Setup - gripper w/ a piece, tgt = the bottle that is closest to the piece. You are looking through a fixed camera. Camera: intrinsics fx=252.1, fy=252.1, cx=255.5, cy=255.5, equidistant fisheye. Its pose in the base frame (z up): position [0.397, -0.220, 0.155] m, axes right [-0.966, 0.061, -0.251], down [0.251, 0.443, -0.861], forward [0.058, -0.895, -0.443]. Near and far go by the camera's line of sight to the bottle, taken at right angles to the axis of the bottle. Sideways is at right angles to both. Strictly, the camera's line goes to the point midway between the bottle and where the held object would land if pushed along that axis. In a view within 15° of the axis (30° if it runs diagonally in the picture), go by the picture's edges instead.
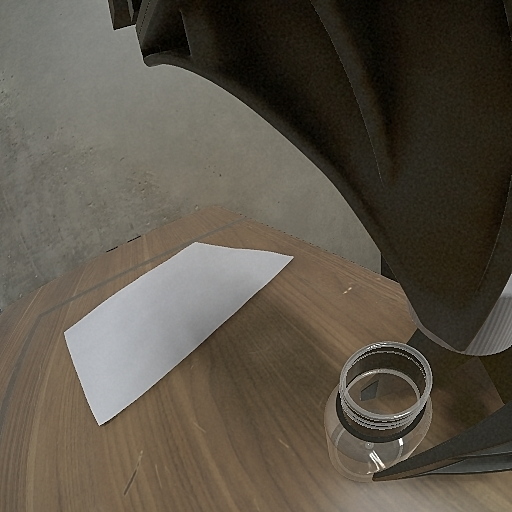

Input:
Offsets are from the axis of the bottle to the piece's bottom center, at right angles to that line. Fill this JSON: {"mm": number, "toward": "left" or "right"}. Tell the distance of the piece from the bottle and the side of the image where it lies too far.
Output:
{"mm": 20, "toward": "right"}

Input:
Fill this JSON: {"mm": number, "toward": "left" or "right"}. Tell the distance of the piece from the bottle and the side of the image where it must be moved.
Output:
{"mm": 20, "toward": "left"}

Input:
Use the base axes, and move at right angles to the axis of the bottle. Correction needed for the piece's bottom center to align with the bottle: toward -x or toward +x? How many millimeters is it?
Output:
21 mm +x

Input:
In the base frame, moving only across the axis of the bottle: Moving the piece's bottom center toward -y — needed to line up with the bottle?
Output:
yes

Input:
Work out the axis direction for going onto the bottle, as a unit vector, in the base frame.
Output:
[0.00, 0.00, -1.00]

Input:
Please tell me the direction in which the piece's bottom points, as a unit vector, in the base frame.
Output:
[0.00, -0.01, -1.00]
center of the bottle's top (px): (387, 376)
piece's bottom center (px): (470, 302)
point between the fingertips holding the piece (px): (471, 292)
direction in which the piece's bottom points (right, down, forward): [0.25, 0.86, 0.45]
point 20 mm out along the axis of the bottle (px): (394, 337)
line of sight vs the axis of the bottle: 33.5°
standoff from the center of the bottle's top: 29 mm
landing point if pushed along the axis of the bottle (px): (446, 366)
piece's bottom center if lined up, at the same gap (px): (397, 314)
